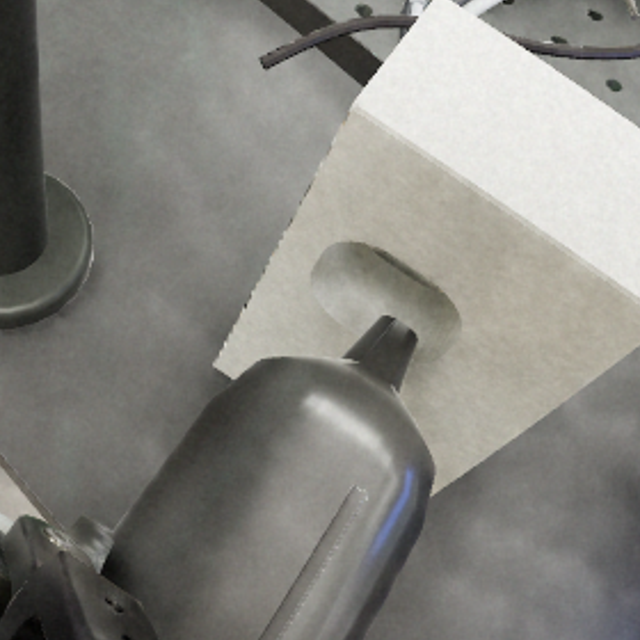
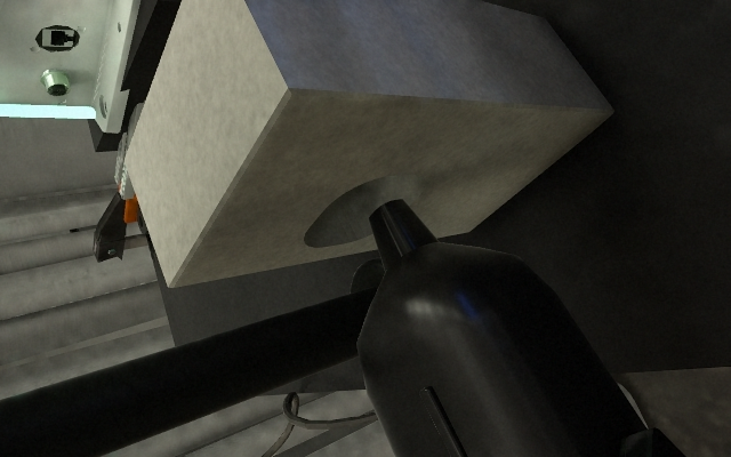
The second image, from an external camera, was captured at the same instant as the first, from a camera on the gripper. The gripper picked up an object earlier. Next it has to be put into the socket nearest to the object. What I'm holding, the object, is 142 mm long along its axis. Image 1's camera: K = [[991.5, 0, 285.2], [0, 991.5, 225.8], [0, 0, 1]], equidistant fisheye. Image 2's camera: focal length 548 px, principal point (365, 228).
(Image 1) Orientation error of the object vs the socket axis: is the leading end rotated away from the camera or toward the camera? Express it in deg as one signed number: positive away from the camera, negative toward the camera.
-1
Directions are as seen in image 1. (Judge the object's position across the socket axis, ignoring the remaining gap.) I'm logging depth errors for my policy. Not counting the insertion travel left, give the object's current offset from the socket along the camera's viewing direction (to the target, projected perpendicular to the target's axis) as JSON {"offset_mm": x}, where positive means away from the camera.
{"offset_mm": 2.2}
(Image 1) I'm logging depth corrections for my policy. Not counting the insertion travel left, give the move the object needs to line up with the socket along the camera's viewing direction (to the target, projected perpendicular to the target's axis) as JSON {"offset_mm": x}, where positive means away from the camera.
{"offset_mm": -2.2}
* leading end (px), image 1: (395, 332)
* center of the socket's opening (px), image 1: (383, 304)
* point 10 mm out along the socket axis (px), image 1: (361, 340)
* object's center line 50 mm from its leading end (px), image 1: (270, 534)
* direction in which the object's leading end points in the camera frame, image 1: [0.50, -0.67, 0.55]
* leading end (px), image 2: (386, 210)
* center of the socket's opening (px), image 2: (365, 213)
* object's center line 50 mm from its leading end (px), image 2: (490, 398)
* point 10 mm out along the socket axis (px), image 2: (382, 246)
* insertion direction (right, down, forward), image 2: [-0.43, -0.84, 0.34]
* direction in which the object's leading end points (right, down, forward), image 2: [-0.44, -0.84, 0.32]
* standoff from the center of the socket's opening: 2.8 mm
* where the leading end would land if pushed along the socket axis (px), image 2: (381, 200)
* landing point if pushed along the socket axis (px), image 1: (401, 322)
